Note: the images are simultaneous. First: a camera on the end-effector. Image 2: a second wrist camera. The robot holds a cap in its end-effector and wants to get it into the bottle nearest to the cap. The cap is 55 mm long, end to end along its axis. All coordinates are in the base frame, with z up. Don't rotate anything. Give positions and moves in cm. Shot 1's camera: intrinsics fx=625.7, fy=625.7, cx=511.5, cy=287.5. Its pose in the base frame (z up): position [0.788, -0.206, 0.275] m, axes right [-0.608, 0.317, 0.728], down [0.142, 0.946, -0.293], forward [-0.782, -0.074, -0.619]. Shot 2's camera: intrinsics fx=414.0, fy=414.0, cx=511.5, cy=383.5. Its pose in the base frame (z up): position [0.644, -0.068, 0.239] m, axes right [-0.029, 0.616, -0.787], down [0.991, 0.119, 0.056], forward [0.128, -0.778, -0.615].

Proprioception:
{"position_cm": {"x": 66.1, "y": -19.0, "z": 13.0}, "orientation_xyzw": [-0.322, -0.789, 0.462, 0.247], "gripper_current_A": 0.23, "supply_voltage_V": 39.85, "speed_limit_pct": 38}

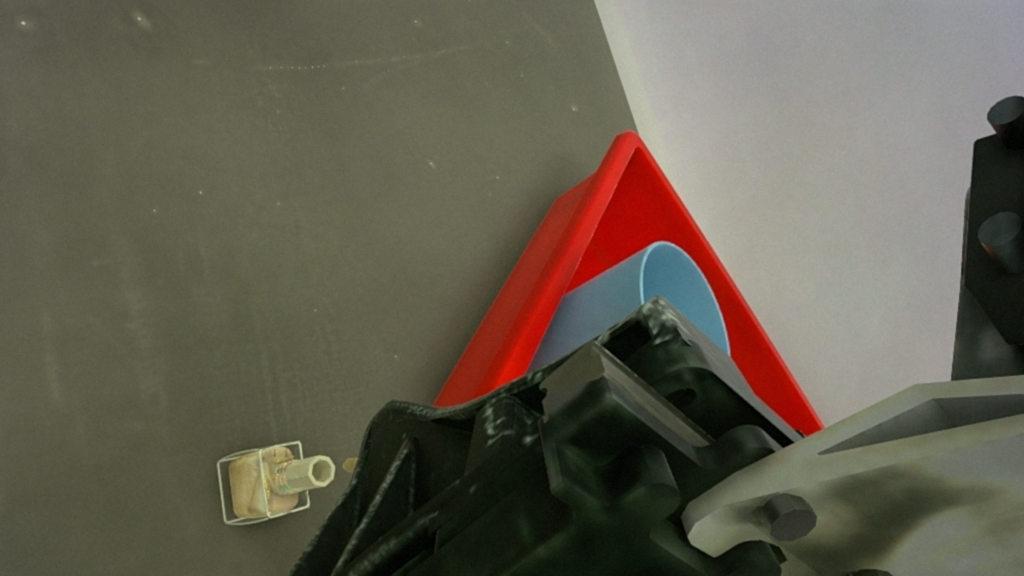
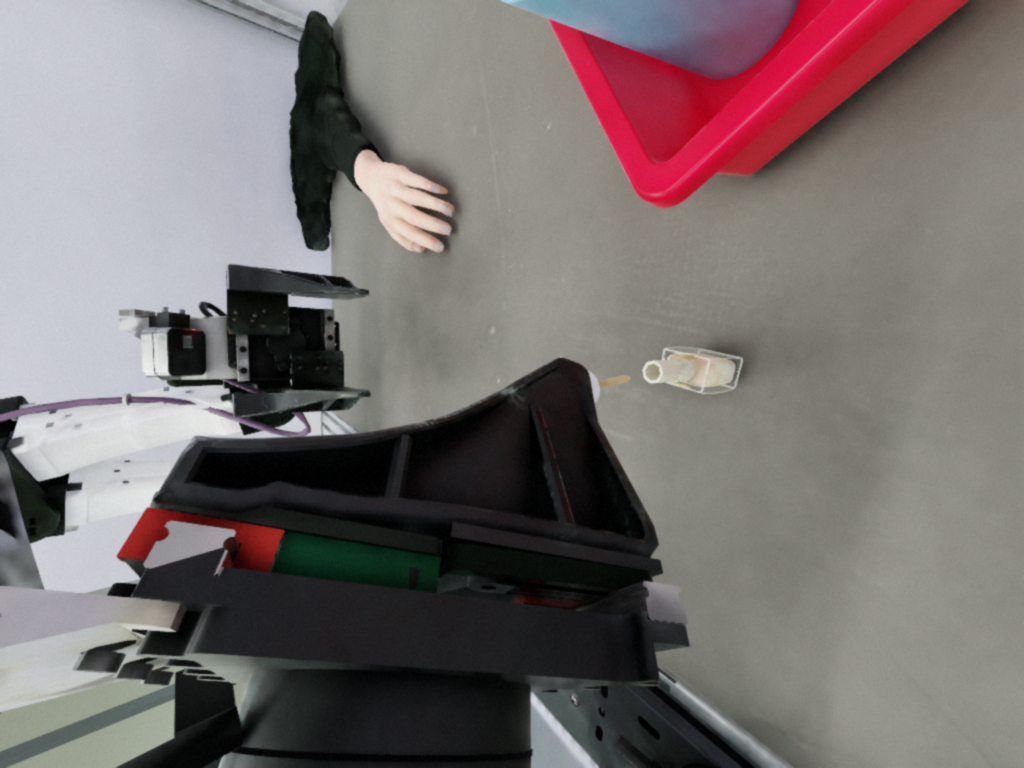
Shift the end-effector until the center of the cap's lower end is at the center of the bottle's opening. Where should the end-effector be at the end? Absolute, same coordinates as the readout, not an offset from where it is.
{"x": 65.9, "y": -19.0, "z": 11.2}
